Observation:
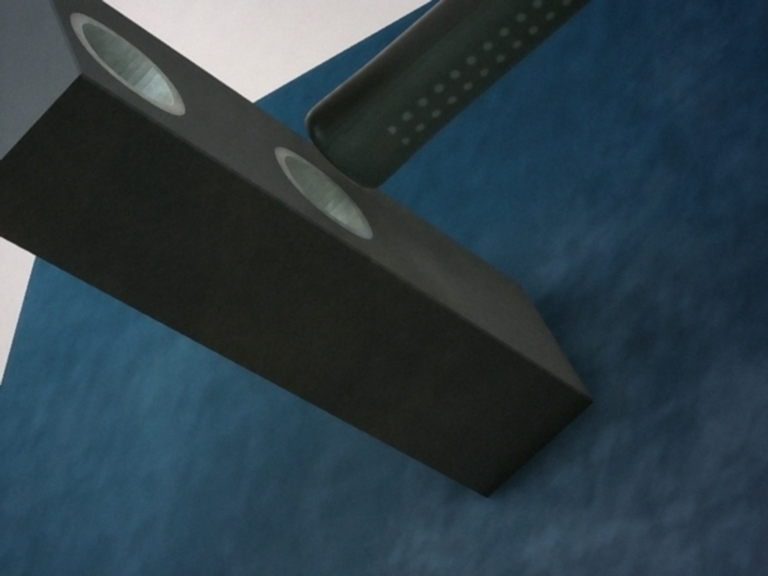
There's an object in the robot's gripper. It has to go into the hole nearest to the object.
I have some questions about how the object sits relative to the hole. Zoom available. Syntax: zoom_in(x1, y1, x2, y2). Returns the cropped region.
zoom_in(200, 0, 600, 400)
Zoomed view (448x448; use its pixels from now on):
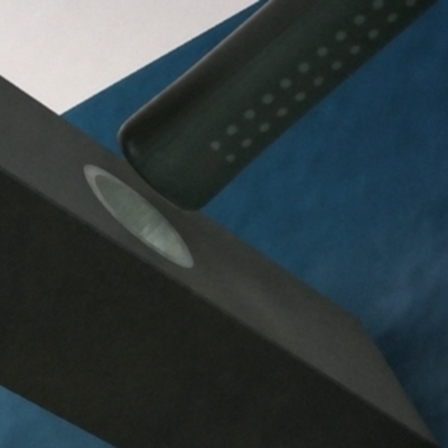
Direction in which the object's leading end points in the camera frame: [-0.74, 0.62, 0.26]
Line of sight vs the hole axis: 76°
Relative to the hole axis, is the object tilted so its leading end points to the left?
Yes
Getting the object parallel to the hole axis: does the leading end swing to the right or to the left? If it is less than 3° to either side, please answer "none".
Right
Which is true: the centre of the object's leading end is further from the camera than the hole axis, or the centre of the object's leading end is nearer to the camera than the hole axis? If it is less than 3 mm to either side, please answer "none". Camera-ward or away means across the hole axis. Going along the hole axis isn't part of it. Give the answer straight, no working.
none
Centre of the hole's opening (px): [139, 216]
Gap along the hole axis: 8.0 mm
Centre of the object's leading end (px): [151, 175]
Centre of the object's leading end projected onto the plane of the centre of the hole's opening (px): [124, 203]
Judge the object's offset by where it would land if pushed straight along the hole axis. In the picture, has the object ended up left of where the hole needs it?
Yes
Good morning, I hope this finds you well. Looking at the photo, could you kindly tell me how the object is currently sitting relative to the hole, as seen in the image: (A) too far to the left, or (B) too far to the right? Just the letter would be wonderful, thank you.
A
